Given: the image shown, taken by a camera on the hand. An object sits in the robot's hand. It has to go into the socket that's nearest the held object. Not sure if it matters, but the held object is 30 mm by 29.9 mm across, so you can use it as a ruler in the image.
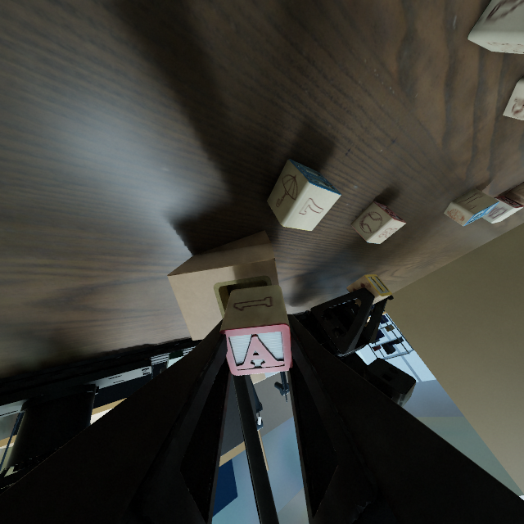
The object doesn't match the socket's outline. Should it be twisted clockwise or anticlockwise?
anticlockwise
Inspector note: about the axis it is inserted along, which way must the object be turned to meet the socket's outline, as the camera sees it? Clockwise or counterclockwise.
counterclockwise
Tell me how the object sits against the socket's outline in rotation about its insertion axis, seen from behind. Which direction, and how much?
Clockwise, 2.5 degrees
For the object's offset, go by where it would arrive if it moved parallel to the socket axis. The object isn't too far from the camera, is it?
No, it isn't.
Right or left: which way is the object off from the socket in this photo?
It's off to the right.
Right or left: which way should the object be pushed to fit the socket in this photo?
It should be pushed to the left.
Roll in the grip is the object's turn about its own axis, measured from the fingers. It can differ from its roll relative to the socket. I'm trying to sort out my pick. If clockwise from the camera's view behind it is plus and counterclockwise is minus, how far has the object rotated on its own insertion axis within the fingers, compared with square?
-7.1°
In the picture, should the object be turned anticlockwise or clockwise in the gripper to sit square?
clockwise
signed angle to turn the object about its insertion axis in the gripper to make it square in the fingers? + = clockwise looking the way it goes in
+7.1°
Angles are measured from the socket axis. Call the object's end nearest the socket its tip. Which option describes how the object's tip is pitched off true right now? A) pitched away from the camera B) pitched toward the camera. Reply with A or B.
B
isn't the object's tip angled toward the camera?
yes
